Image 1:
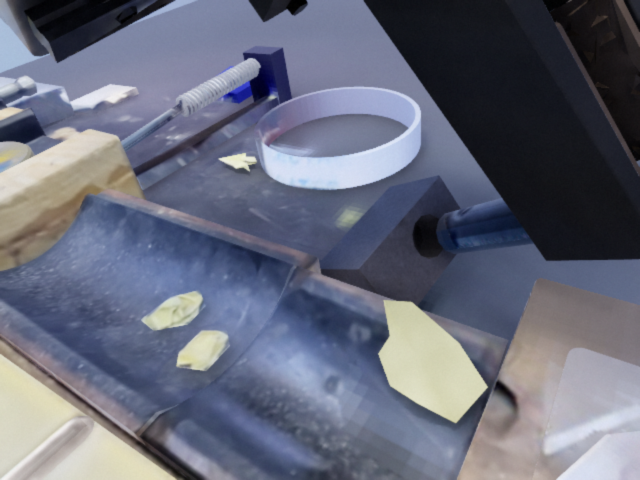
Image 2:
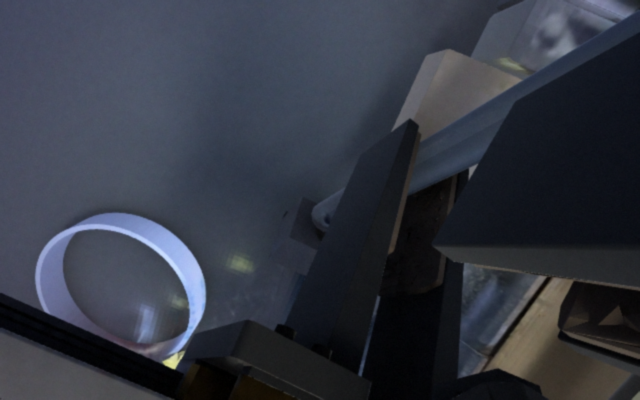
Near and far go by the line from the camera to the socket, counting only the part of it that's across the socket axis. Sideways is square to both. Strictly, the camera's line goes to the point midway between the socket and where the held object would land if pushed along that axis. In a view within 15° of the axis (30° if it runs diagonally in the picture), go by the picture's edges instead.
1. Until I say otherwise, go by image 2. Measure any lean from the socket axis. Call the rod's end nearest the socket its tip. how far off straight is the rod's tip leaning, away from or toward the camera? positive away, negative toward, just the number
+6°

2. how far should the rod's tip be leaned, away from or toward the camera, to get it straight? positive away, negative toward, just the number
-6°

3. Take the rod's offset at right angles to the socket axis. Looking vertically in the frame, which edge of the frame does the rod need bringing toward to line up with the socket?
The bottom edge

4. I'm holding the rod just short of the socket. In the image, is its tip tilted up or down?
Up

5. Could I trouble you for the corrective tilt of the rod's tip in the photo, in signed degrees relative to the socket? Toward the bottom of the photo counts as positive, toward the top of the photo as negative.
+9°

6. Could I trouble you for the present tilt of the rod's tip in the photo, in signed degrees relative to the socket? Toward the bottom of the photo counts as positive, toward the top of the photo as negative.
-9°
